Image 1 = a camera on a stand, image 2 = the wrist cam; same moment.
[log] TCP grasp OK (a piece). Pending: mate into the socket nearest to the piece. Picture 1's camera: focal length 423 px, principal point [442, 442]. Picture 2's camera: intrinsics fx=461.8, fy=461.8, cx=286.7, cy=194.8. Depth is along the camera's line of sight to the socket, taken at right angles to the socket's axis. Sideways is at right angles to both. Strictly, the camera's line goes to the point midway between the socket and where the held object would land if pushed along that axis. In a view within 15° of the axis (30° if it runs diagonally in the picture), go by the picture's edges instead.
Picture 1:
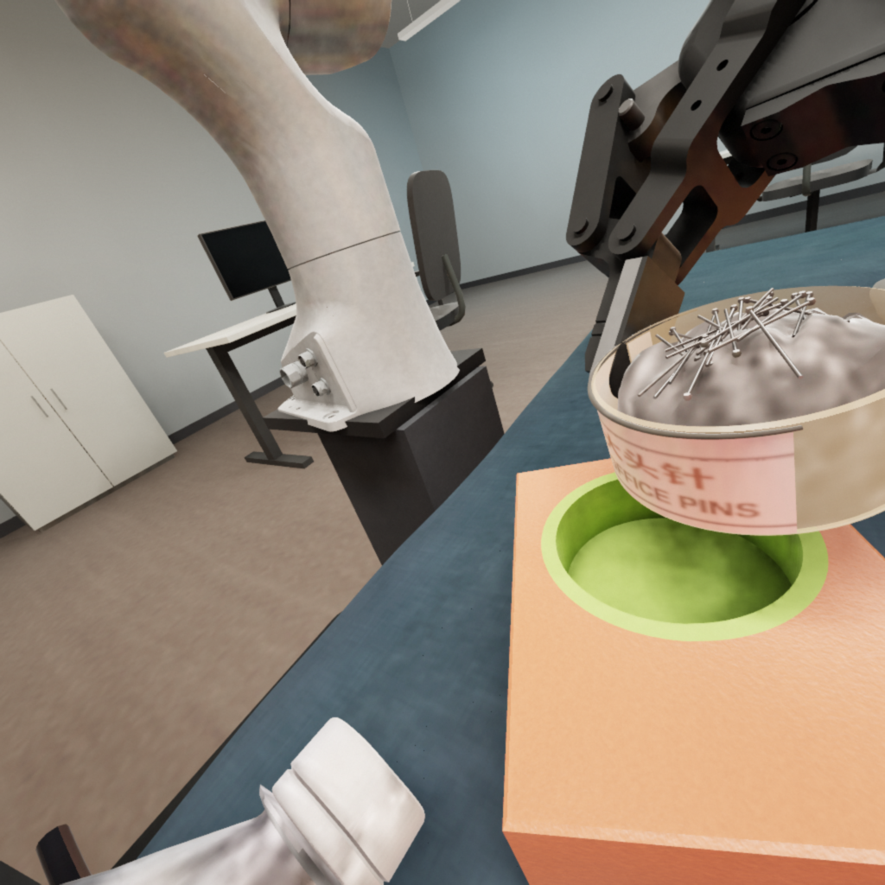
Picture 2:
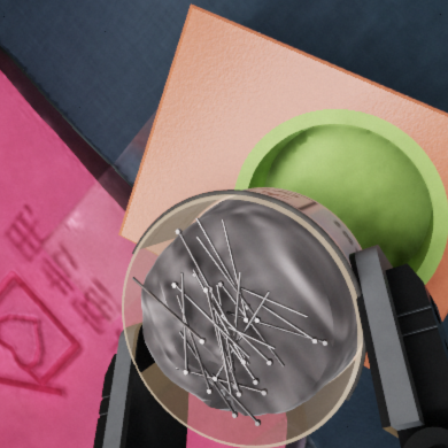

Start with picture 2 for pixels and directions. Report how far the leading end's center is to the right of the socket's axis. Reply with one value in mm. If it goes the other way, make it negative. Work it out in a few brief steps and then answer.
Leading end at [268, 292], socket at [333, 219]
Gap along the axis ≈ 30.3 mm
Pushed straight in, it lands at [295, 256]
Its miss has a component of 38.3 px left
Scale that way ≈ 2.97 px/mm
Offset = 38.3 / 2.97 = 12.9 mm
Final answer: -12.9
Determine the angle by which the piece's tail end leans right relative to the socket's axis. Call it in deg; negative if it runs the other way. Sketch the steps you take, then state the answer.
Leading end at [268, 292]
30 mm back along its center line: [222, 331]
If it were straight, that would be at [225, 348]
The difference has a component of 2.7 px left
At about 4.39 px/mm, that's 2.7 / 4.39 = 0.6 mm
Its tail end leans asin(0.6 / 30) = 1° that way, so its leading end points right
Final answer: -1
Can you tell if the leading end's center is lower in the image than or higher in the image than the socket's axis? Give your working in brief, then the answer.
Leading end at [268, 292], socket at [333, 219]
Gap along the axis ≈ 30.3 mm
Pushed straight in, it lands at [295, 256]
Its miss has a component of 40.0 px toward the bottom of the picture
Scale that way ≈ 2.9 px/mm
Offset = 40.0 / 2.9 = 13.8 mm
Final answer: Lower
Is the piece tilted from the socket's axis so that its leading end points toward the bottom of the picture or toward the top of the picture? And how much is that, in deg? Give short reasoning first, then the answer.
Leading end at [268, 292]
30 mm back along its center line: [222, 331]
If it were straight, that would be at [225, 348]
The difference has a component of 15.8 px toward the top of the picture
At about 4.27 px/mm, that's 15.8 / 4.27 = 3.7 mm
Its tail end leans asin(3.7 / 30) = 7° that way, so its leading end points toward the bottom of the picture
Final answer: Down, 7°
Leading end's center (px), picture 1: [744, 443]
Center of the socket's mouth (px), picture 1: [663, 532]
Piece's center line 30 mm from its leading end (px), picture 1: [732, 325]
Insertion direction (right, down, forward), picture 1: [0.30, 0.85, 0.43]
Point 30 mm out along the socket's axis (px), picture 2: [314, 248]
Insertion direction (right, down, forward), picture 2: [0.26, -0.20, 0.94]
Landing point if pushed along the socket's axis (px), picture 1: [743, 541]
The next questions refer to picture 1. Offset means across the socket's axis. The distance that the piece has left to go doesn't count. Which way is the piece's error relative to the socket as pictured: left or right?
Right
